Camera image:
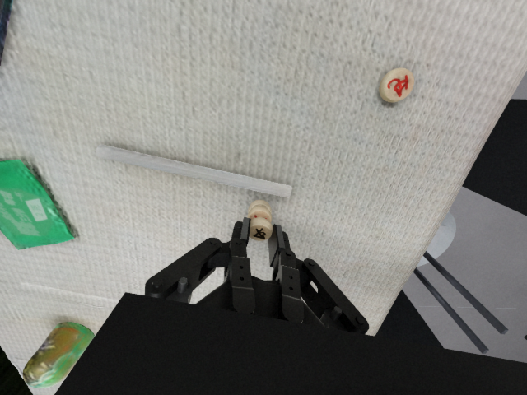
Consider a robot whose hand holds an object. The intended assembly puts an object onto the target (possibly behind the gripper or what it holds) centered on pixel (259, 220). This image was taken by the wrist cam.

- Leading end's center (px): [260, 225]
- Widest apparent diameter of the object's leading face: 24 px
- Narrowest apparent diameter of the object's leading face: 16 px
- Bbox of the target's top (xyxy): [247, 210, 271, 230]
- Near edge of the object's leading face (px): [260, 216]
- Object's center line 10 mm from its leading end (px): [259, 232]
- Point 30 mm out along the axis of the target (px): [258, 239]
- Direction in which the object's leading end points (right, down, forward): [0.06, -0.62, 0.78]
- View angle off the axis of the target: 32°
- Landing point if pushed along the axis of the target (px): [260, 223]
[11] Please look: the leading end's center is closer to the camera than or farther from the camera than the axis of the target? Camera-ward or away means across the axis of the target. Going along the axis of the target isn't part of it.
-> Farther
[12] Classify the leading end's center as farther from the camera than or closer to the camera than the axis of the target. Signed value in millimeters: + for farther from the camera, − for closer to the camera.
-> 3.0
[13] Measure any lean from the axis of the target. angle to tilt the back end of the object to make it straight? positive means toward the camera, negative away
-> +13°
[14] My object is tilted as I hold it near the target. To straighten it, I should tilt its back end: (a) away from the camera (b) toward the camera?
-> b
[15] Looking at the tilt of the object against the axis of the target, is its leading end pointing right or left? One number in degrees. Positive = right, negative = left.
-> 3
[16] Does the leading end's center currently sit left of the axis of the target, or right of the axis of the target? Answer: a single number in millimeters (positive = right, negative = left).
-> 0.8
